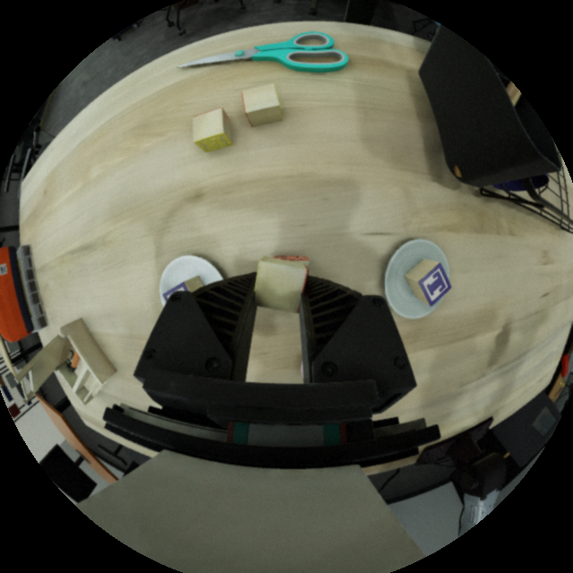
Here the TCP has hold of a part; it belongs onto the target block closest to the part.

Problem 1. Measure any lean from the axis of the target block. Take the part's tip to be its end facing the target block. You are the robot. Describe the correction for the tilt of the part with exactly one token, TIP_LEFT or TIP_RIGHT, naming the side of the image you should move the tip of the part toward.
TIP_RIGHT

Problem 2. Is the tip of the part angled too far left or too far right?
Too far left

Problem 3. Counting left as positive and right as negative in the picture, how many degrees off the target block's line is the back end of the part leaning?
-3°

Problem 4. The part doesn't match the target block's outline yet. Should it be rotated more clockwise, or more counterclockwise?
It should be rotated more counterclockwise.

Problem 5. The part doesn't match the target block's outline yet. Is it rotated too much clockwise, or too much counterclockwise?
It's rotated too much clockwise.

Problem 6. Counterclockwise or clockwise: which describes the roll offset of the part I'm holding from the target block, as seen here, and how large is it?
Clockwise, 10°.

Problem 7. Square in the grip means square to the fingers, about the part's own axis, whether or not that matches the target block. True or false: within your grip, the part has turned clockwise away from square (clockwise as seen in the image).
True

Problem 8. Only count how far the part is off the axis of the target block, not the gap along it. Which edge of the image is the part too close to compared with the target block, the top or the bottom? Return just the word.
top

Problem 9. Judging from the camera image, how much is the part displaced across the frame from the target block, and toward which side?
6.6 mm toward the left

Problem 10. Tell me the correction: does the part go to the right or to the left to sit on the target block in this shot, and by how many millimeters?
To the right, 6.6 millimeters

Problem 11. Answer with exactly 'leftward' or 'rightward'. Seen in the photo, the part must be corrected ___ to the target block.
rightward
